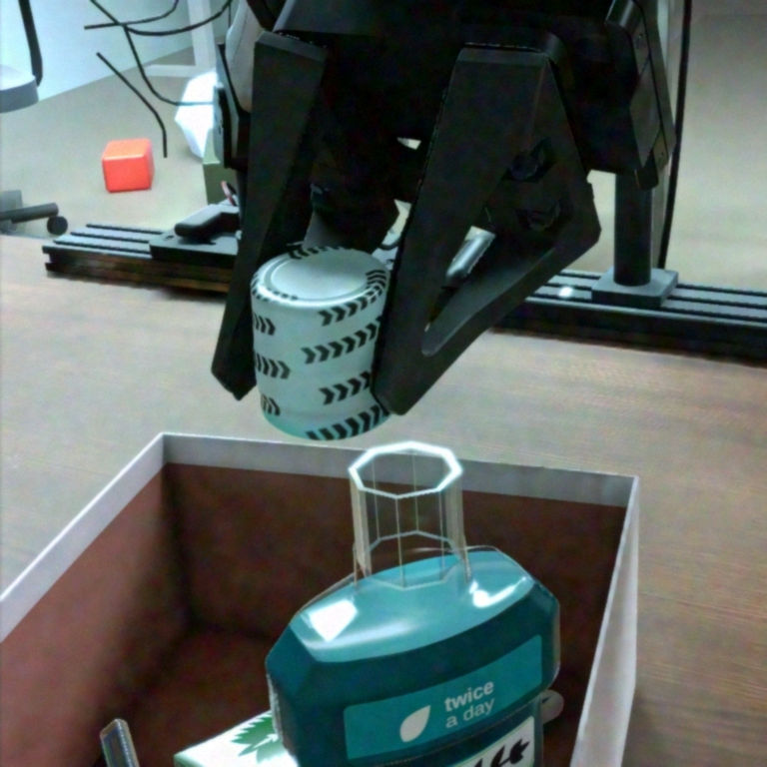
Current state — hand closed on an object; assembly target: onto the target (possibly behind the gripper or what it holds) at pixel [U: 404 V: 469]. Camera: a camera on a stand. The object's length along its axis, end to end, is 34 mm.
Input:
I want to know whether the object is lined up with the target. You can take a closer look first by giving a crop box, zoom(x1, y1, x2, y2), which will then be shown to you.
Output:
zoom(170, 170, 560, 560)
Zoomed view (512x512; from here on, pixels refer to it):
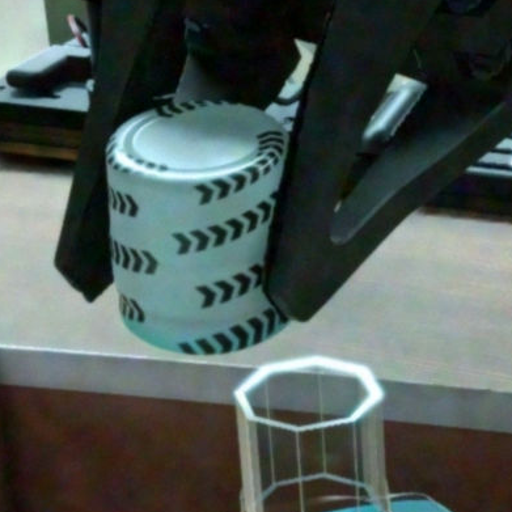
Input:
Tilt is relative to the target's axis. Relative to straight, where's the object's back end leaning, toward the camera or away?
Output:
It's leaning toward the camera.
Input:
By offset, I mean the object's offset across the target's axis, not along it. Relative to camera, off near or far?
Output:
Far
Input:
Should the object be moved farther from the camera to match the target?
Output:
No
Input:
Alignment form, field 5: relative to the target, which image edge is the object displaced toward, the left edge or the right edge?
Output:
Left edge
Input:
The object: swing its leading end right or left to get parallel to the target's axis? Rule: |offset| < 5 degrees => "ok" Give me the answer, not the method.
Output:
ok
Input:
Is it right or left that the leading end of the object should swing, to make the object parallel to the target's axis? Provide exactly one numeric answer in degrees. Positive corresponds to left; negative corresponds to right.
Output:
-1
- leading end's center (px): [210, 306]
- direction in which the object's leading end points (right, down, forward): [0.04, 0.84, 0.53]
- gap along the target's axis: 16.5 mm
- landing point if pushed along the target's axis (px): [218, 387]
